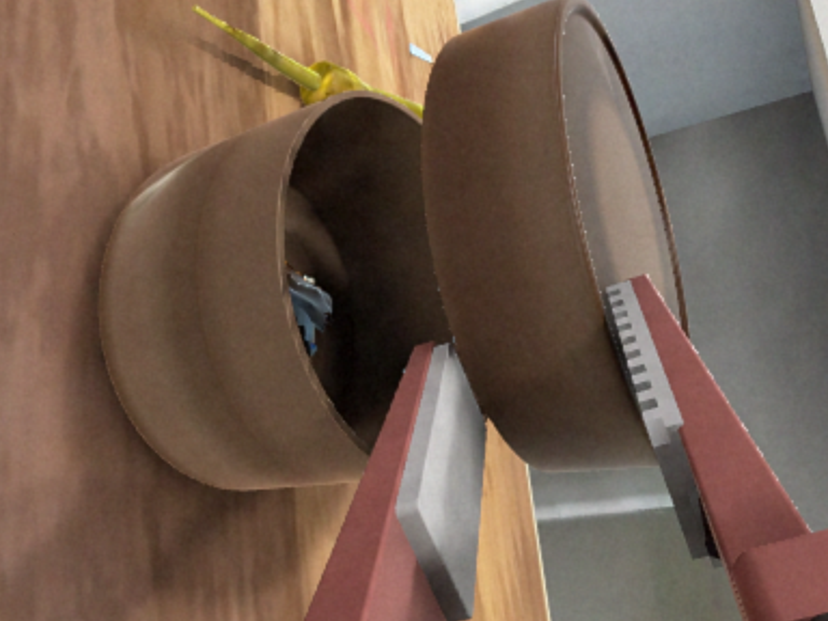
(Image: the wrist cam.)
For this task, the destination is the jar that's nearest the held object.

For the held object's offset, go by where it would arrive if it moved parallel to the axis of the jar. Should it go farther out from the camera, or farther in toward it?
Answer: Farther out from the camera, 6.1 mm.
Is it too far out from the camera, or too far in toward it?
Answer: Too far in toward the camera, 6.1 mm.
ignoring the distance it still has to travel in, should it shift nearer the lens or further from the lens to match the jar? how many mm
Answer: further from the lens, 6.1 mm
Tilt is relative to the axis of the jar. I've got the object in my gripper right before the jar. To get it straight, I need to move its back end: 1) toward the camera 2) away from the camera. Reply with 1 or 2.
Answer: 1
